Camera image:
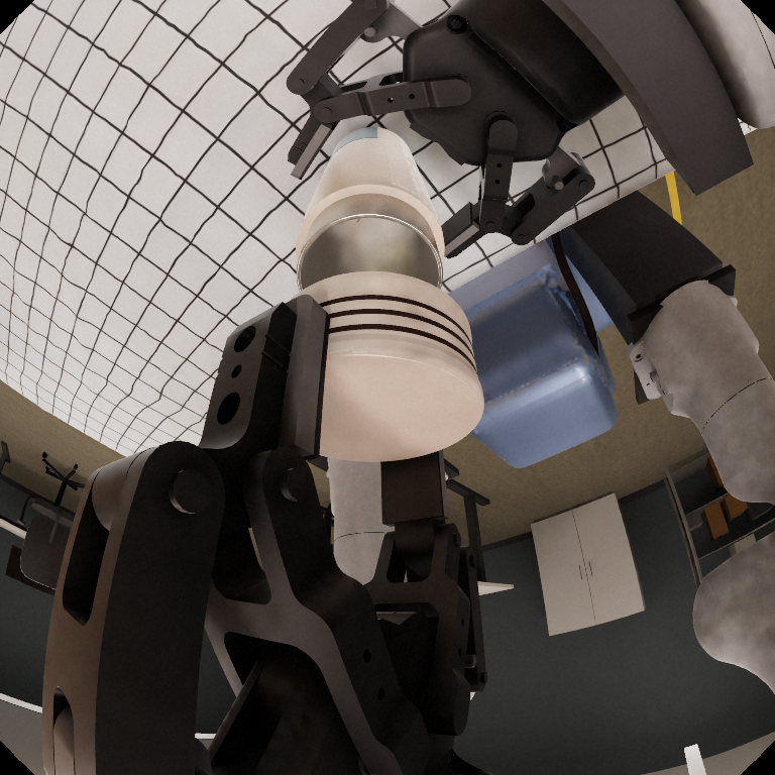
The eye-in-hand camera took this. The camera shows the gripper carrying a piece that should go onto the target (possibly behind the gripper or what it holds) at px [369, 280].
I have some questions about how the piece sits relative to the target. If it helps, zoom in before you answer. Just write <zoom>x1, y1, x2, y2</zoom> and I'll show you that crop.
<zoom>150, 100, 540, 490</zoom>
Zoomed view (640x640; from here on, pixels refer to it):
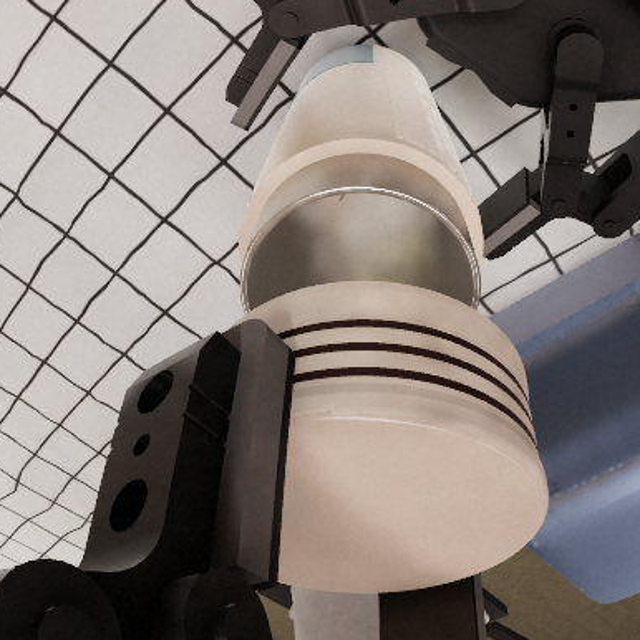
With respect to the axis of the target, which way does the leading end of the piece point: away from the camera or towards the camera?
towards
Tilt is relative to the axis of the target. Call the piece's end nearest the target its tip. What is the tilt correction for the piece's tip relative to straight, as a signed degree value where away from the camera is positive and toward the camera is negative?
+7°
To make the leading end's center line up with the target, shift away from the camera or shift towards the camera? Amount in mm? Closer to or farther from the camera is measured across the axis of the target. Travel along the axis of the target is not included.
towards, 5.6 mm
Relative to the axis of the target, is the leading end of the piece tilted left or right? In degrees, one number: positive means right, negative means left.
0
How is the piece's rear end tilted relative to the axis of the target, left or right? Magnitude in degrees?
0°
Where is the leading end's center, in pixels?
(364, 406)
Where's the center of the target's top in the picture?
(360, 296)
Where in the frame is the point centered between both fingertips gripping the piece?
(346, 469)
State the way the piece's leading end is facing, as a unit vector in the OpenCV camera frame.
[-0.02, -0.84, 0.54]
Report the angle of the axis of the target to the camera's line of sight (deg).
33°
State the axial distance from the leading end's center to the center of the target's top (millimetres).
30.3 mm
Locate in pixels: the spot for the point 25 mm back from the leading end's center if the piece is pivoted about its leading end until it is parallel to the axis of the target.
(364, 510)
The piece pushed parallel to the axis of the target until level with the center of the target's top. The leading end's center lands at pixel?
(364, 316)
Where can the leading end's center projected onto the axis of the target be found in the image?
(359, 385)
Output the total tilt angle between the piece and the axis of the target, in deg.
7°
